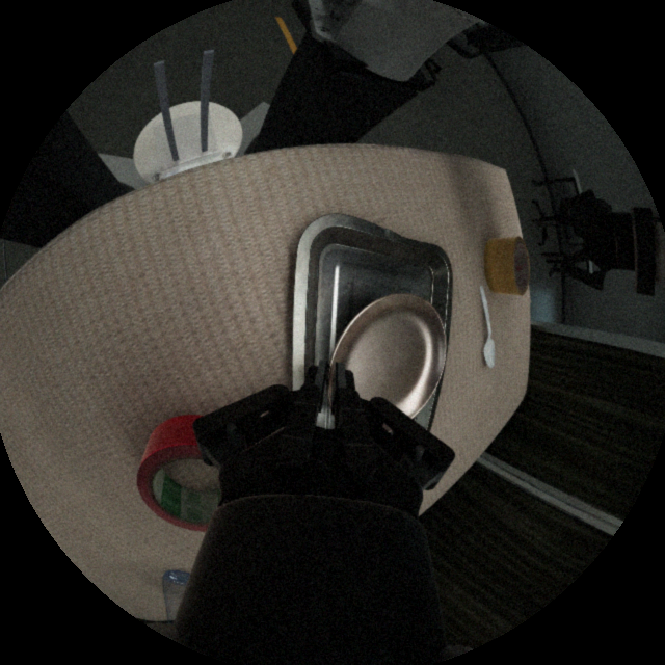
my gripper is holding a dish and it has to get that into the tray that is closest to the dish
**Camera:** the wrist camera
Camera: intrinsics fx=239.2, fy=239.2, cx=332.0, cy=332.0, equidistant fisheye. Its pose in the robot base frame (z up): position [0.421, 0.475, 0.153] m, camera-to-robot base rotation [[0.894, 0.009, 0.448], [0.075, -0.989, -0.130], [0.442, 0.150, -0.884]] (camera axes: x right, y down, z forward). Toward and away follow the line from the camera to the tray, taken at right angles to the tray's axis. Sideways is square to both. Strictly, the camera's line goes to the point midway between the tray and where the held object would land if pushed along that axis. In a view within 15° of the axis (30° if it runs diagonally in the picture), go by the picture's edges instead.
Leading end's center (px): (389, 366)
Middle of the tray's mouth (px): (387, 364)
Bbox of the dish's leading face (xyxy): [338, 309, 428, 416]
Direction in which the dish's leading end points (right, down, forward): [-0.42, -0.22, 0.88]
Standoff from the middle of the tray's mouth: 5.2 mm
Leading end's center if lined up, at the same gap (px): (390, 365)
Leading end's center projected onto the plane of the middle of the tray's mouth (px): (385, 365)

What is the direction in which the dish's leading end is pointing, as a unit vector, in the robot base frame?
[0.02, 0.07, -1.00]

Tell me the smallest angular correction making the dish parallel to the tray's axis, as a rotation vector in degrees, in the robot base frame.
[-4, 1, 0]

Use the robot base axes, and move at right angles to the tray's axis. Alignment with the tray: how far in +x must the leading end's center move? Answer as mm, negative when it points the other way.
1.6

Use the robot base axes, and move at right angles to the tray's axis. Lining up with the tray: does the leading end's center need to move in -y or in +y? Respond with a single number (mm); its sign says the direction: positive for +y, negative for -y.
0.4

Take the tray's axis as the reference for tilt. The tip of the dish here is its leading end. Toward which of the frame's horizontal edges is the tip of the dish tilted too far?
Toward the top edge

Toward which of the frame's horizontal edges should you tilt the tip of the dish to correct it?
Toward the bottom edge
